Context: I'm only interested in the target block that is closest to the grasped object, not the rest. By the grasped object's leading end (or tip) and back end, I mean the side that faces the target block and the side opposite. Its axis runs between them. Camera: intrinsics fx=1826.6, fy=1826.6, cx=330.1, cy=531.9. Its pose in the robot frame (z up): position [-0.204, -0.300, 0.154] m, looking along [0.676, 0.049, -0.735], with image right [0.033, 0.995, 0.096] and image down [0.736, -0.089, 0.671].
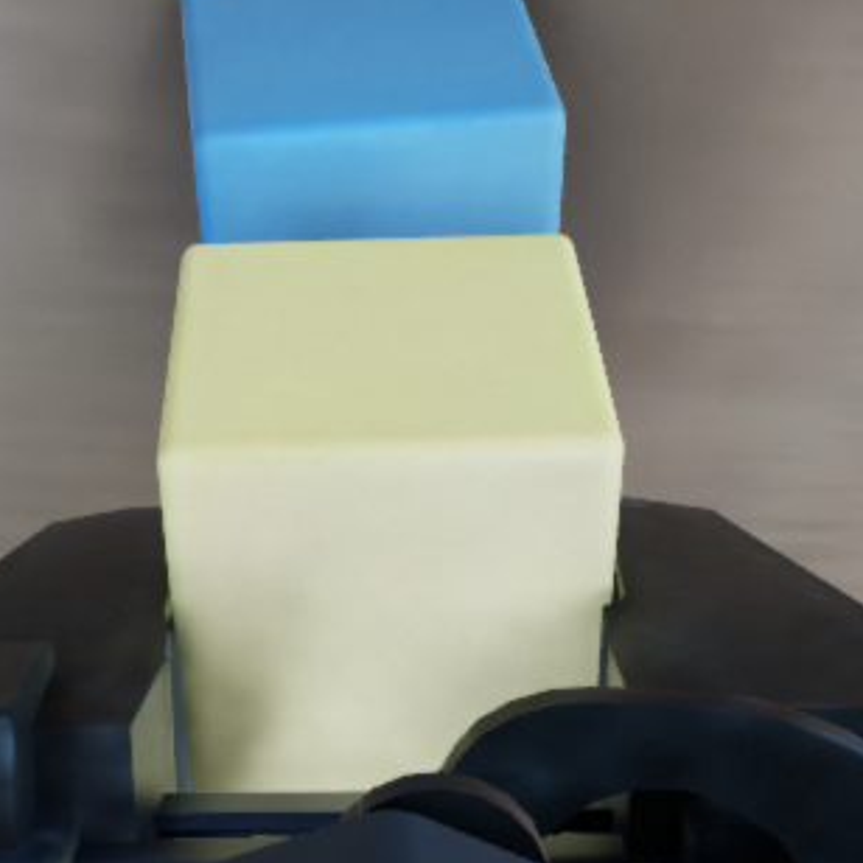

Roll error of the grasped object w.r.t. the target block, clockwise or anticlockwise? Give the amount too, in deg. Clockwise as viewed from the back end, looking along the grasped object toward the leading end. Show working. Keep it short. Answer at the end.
Across its leading end, its midline runs from (209, 569) to (554, 559)
Matched to the target block, that would run from (209, 570) to (554, 558)
So it's rolled about 1° clockwise
Answer: 1° clockwise
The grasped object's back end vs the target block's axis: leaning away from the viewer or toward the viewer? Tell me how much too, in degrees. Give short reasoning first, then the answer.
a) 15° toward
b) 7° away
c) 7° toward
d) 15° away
If it were straight, the grasped object would be seen about 44° from end-on
It's seen about 37° from end-on
Its back end leans 44 - 37 = 7° toward the viewer, so its leading end points away from the viewer
Answer: c
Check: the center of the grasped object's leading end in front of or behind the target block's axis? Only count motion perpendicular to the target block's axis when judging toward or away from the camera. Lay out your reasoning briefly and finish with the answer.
Leading end at (381, 564), target block at (386, 429)
Gap along the axis ≈ 14.0 mm
Pushed straight on, it lands at (363, 458)
Its miss has a component of 24.4 px away from the viewer
Scale that way ≈ 8.56 px/mm
Offset = 24.4 / 8.56 = 2.9 mm
Answer: behind
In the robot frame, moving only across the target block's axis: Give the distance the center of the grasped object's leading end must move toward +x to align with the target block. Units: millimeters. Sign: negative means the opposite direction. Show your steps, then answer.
Move to the right ≈ 2.5 mm, along [-0.12, 0.99, 0.00]
Move away from the viewer ≈ -2.8 mm, along [0.99, 0.12, 0.00]
x: 2.5 × -0.12 + -2.8 × 0.99 = -3.1 mm
Answer: -3.1
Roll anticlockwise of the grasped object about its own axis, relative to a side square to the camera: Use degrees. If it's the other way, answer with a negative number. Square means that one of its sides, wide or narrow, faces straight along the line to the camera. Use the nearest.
-2
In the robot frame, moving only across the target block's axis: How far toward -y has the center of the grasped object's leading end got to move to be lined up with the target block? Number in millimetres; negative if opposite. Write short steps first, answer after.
Move to the right ≈ 2.5 mm, along [-0.12, 0.99, 0.00]
Move away from the viewer ≈ -2.8 mm, along [0.99, 0.12, 0.00]
y: 2.5 × 0.99 + -2.8 × 0.12 = 2.1 mm
Answer: -2.1
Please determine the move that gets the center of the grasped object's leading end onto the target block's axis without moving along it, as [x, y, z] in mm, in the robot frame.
[-3.1, 2.2, 0.0]
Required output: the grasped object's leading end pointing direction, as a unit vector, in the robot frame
[0.12, 0.08, -0.99]
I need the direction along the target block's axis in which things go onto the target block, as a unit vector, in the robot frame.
[0.00, 0.00, -1.00]
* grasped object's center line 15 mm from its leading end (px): (387, 680)
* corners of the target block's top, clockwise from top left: (189, 137), (572, 106), (538, 652), (241, 680)
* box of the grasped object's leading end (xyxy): [181, 227, 572, 830]
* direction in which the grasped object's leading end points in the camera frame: [-0.01, -0.59, 0.81]
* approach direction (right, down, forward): [-0.10, -0.67, 0.73]
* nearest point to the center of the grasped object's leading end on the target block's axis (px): (406, 534)
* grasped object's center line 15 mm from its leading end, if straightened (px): (403, 695)
